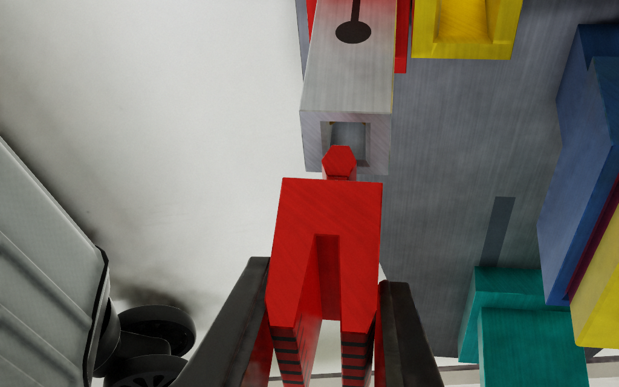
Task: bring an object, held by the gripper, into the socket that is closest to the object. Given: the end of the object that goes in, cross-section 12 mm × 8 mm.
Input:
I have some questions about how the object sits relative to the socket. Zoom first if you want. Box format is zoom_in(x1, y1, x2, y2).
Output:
zoom_in(200, 50, 470, 320)
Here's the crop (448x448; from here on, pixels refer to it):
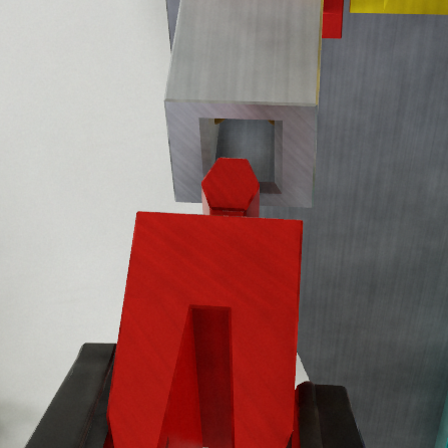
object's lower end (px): (233, 182)
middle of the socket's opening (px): (241, 157)
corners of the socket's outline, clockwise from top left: (203, 120), (278, 123), (278, 191), (207, 188)
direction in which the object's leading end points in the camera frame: [0.10, -0.83, 0.55]
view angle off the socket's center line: 48 degrees
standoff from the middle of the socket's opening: 2.8 mm
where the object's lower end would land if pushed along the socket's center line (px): (234, 167)

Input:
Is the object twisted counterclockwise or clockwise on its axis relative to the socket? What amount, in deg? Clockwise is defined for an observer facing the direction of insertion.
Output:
clockwise, 1 degree

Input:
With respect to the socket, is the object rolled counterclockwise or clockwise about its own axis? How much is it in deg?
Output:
clockwise, 1 degree

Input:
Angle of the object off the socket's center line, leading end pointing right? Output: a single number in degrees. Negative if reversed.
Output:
-1

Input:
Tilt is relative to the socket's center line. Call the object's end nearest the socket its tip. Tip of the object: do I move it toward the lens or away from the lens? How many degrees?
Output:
Away from the lens, 4°

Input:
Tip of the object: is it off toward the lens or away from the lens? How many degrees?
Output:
Toward the lens, 4°

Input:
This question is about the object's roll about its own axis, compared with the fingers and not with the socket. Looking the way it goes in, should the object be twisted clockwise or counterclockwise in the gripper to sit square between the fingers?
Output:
It should be twisted clockwise in the gripper.

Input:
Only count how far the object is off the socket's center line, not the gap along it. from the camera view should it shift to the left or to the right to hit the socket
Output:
to the right

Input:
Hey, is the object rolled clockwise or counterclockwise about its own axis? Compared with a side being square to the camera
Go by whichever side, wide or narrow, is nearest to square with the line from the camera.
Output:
counterclockwise

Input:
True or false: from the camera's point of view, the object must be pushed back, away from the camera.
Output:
False
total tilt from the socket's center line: 4 degrees
